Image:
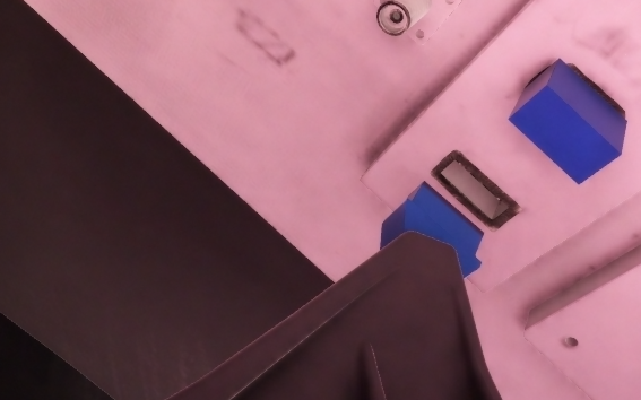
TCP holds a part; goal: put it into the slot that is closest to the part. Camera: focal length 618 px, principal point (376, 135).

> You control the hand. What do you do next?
Move the part 0.3 cm right and 0.7 cm away from the camera. Then guide it straight in.
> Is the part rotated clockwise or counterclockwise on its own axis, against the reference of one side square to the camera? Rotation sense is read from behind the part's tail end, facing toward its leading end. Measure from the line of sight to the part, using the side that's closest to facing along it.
Clockwise
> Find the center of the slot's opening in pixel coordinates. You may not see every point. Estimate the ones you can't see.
(474, 190)
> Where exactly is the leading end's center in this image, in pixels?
(446, 213)
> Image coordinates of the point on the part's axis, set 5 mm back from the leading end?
(439, 226)
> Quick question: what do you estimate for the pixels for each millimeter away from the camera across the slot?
3.0
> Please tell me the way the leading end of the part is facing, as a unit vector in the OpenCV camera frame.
[0.38, -0.47, 0.80]
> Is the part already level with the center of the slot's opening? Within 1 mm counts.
No
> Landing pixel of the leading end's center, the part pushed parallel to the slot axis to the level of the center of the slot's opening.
(472, 167)
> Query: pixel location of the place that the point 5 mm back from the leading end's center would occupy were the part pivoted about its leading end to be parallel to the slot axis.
(439, 226)
